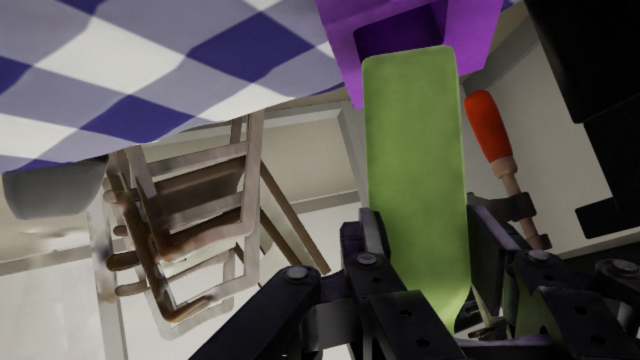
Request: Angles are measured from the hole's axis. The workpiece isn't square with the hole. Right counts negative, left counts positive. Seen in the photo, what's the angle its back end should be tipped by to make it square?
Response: -14°
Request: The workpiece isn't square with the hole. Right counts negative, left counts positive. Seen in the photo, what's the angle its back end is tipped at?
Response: 14°
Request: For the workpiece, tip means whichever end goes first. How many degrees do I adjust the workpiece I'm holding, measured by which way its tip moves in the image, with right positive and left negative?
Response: -14°
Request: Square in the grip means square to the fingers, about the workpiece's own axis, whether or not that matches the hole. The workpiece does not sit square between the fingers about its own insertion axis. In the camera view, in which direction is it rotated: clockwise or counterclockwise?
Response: Counterclockwise
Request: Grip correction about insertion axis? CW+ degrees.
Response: +19°
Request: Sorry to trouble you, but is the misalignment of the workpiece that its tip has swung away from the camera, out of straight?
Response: No
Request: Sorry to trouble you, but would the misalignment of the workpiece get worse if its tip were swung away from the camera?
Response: No
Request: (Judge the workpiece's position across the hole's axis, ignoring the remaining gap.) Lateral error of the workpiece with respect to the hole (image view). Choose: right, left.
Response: Right
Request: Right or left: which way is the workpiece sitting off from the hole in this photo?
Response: right
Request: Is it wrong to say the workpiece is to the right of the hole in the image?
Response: No
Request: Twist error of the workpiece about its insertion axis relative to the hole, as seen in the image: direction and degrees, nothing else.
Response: counterclockwise 9°
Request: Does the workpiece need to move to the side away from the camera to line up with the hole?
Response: Yes
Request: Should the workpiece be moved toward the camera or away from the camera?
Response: away from the camera
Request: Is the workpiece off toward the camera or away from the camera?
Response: toward the camera
